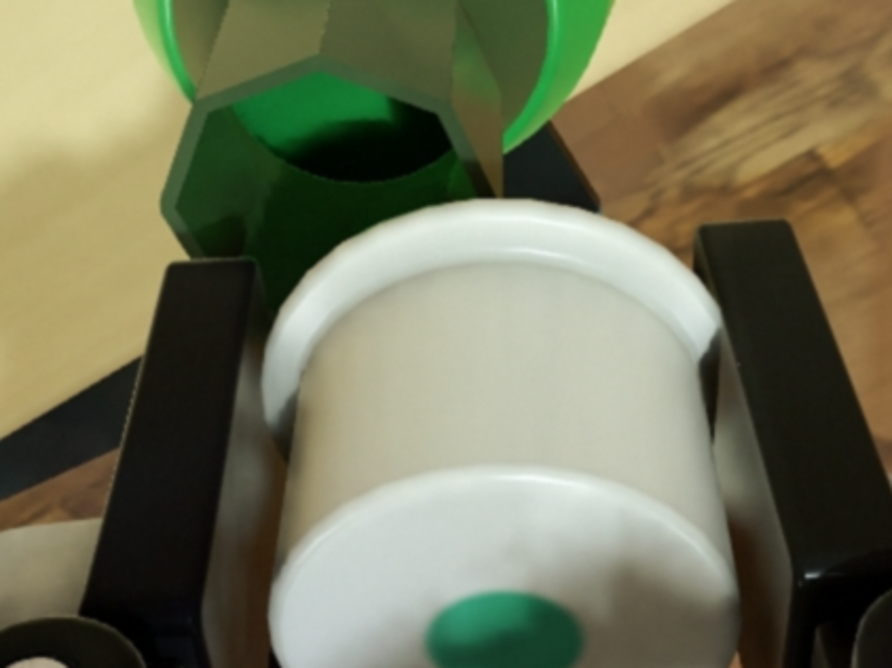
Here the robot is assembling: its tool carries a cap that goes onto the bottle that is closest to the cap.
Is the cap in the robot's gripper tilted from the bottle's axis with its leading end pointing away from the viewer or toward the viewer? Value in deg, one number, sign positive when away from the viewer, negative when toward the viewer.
-2

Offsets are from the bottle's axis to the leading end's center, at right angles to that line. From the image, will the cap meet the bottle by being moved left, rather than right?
Yes

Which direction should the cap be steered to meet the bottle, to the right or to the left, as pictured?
It should be steered to the left.

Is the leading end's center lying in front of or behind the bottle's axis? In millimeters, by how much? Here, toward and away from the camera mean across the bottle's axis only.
Behind, 2.7 mm

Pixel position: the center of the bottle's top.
[330, 209]

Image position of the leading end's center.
[499, 388]

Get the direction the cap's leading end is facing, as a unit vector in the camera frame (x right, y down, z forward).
[0.02, -0.61, 0.80]

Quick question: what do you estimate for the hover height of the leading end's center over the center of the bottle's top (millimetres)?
18.1 mm

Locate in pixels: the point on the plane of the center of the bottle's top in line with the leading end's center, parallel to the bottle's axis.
[499, 250]
